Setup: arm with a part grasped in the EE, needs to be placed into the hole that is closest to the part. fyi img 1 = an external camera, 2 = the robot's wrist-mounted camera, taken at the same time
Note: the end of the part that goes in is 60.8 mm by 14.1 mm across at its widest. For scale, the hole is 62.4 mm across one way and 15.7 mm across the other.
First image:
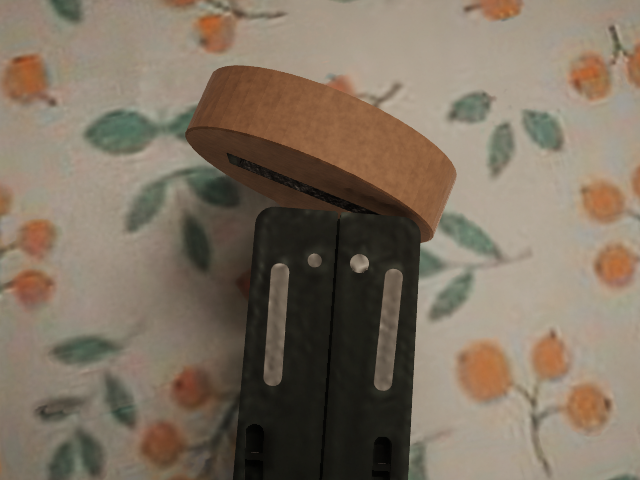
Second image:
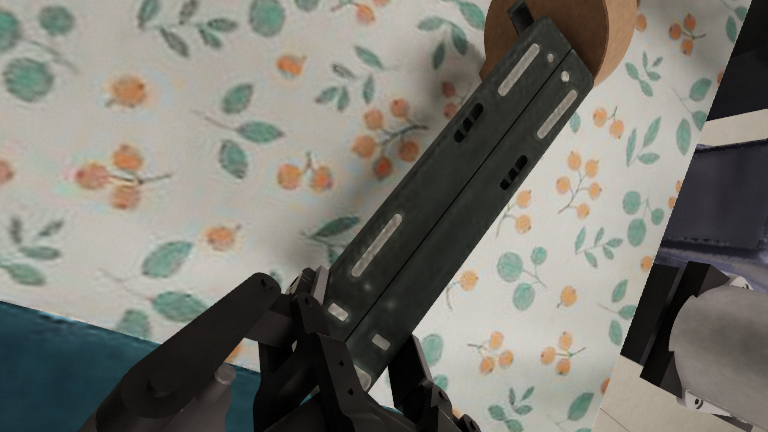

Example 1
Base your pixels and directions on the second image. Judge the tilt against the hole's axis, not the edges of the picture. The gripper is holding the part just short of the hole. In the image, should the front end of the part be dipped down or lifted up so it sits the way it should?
down
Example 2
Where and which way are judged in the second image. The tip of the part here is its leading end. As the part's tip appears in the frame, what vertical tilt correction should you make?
Tip tilted down
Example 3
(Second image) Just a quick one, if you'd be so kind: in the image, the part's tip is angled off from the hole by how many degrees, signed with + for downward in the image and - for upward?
-18°
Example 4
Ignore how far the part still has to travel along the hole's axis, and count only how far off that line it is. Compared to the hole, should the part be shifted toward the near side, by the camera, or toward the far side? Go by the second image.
Toward the far side, 29 mm.
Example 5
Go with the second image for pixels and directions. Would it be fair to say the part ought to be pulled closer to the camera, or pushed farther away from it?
pushed
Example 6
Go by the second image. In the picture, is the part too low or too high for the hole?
It's too low in the picture.
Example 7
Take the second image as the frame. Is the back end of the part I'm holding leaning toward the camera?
Yes.
